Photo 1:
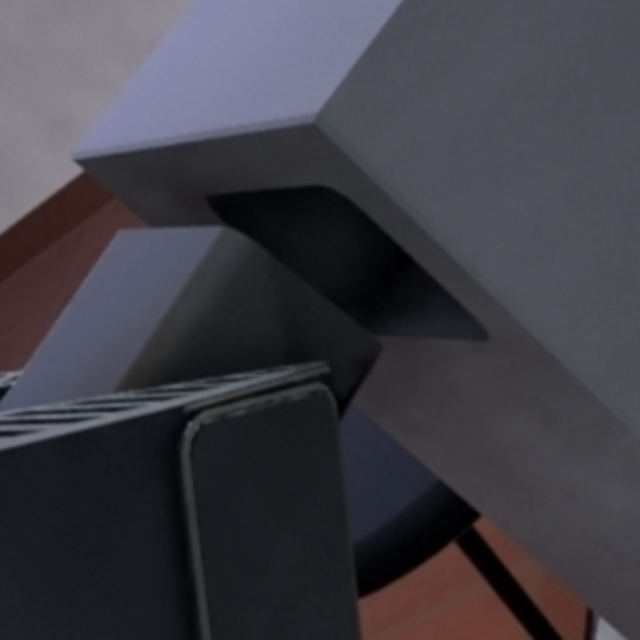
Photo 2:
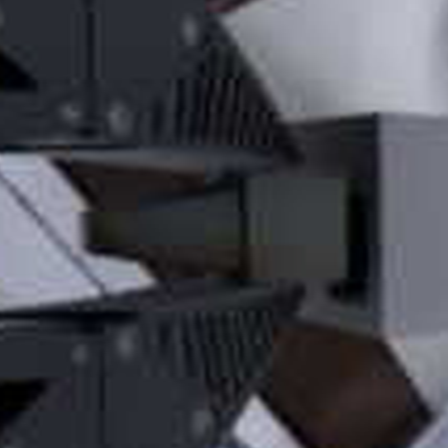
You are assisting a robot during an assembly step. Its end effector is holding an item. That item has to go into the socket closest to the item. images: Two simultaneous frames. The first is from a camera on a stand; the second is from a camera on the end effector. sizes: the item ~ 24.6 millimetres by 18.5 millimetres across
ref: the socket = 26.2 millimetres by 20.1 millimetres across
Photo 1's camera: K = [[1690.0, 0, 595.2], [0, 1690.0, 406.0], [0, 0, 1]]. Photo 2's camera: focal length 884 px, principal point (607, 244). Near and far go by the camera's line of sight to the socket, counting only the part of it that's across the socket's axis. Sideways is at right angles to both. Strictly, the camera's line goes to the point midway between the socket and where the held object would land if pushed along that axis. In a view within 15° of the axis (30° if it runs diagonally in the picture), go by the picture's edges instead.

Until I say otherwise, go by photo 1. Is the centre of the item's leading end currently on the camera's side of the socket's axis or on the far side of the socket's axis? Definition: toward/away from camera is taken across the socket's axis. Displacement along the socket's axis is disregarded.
far side
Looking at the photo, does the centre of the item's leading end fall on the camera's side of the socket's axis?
no
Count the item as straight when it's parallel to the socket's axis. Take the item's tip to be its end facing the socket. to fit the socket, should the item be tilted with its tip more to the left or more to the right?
right
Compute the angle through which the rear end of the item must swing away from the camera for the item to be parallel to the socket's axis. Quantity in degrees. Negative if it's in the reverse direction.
-1
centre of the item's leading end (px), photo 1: (248, 289)
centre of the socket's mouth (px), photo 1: (343, 266)
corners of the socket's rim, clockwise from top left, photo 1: (195, 195), (334, 182), (501, 342), (350, 334)
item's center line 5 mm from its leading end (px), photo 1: (218, 336)
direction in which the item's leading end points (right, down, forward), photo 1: [0.46, -0.84, 0.29]
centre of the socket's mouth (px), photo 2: (346, 249)
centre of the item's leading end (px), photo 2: (330, 223)
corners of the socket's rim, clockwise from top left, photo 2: (325, 192), (366, 194), (367, 309), (327, 299)
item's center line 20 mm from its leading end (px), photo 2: (238, 226)
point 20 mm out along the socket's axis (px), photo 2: (260, 253)
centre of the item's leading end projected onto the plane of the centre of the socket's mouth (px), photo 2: (352, 222)
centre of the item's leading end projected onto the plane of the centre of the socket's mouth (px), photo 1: (282, 243)
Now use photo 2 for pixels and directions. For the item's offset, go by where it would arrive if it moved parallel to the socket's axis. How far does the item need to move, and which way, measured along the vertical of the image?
6.1 mm toward the bottom
